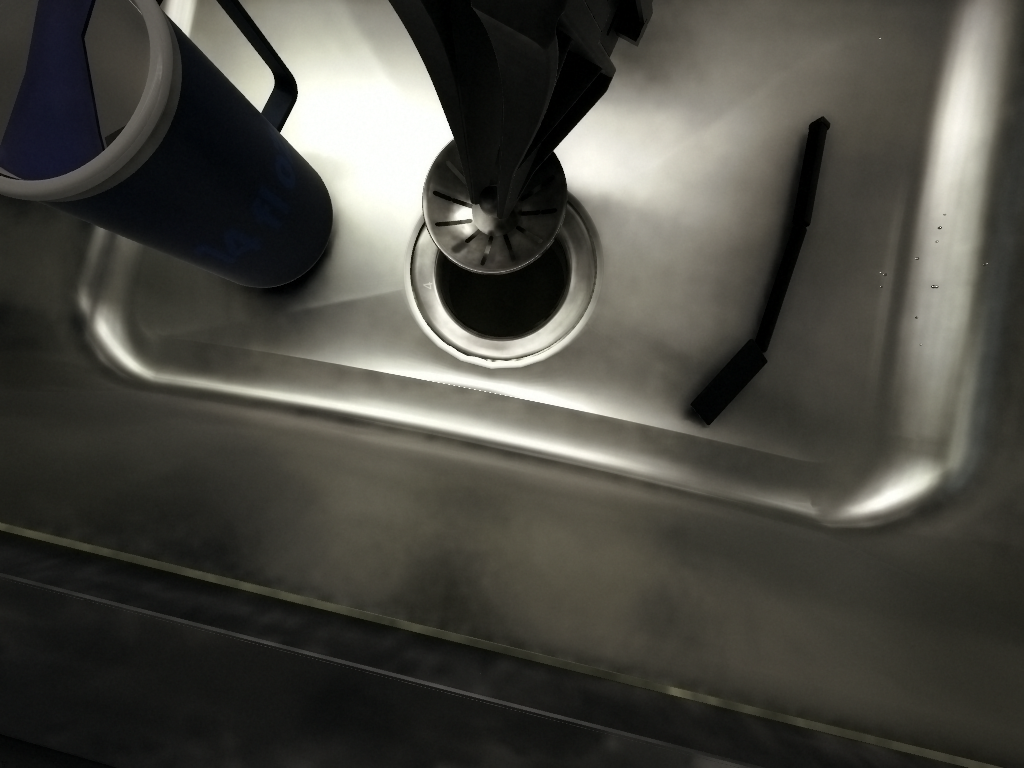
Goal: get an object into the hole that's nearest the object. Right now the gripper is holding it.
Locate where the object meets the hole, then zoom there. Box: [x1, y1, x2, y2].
[310, 10, 740, 440]
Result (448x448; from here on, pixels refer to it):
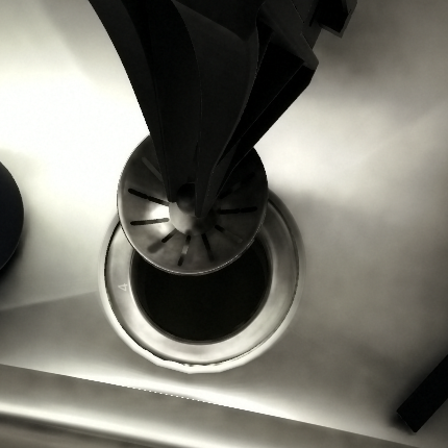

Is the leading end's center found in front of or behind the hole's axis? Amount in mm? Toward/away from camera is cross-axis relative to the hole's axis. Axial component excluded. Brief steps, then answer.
Leading end at (195,211), hole at (199,268)
Gap along the axis ≈ 5.8 mm
Pushed straight in, it lands at (196,216)
Its miss has a component of 52.1 px away from the viewer
Scale that way ≈ 1.64 px/mm
Offset = 52.1 / 1.64 = 31.8 mm
Answer: 31.8 mm behind

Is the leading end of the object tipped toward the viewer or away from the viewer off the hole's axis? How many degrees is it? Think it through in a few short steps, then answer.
Leading end at (195,211)
10 mm back along its center line: (192,202)
If it were straight, that would be at (193,201)
The difference has a component of 1.0 px toward the viewer
At about 1.76 px/mm, that's 1.0 / 1.76 = 0.6 mm
Its top leans asin(0.6 / 10) = 3° that way, so its leading end points away from the viewer
Answer: 3 deg away

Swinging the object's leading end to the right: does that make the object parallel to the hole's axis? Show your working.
Leading end at (195,211)
10 mm back along its center line: (192,202)
If it were straight, that would be at (193,201)
The difference has a component of 0.9 px to the left
At about 1.8 px/mm, that's 0.9 / 1.8 = 0.5 mm
Its top leans asin(0.5 / 10) = 3° that way, so its leading end points to the right
Answer: no
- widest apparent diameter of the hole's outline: 202 px
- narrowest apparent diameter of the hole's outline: 196 px
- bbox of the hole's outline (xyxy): [101, 170, 302, 368]
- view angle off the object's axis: 25 deg
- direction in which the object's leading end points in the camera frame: [0.10, -0.04, 0.99]
